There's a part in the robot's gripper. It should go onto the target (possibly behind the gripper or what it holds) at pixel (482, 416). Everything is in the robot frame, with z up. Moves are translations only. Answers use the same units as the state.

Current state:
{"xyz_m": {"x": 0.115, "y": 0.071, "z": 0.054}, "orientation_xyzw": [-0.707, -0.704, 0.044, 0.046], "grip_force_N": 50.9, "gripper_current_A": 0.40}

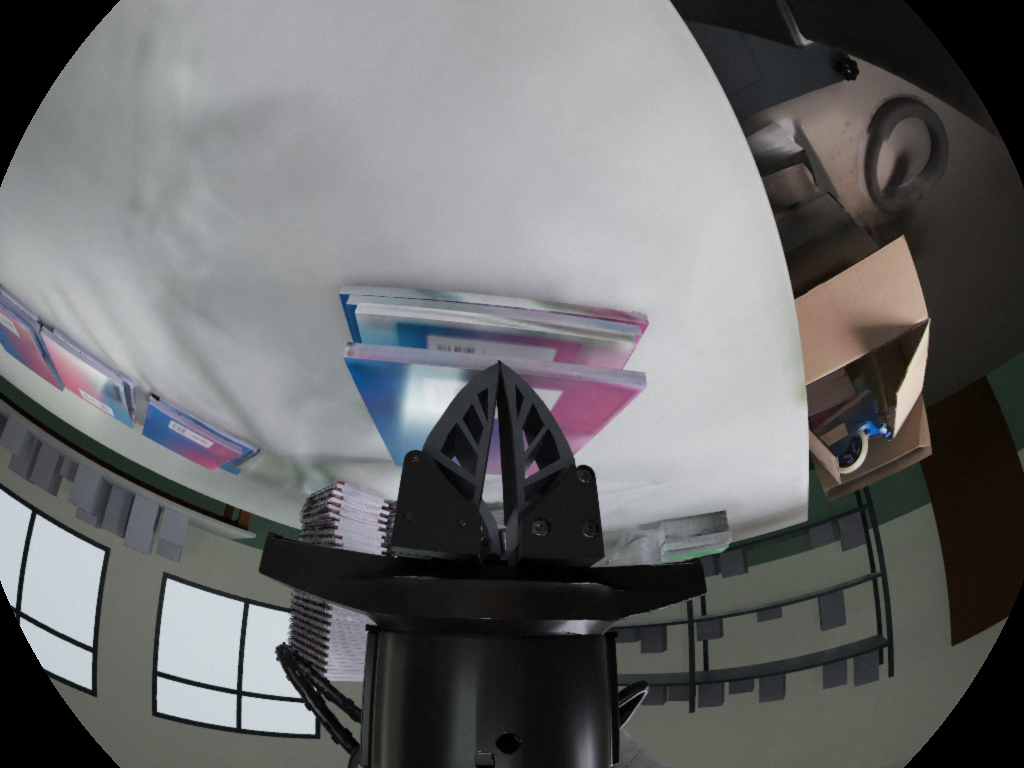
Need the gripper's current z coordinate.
0.054
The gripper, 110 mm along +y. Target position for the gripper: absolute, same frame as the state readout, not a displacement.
{"x": 0.115, "y": 0.181, "z": 0.054}
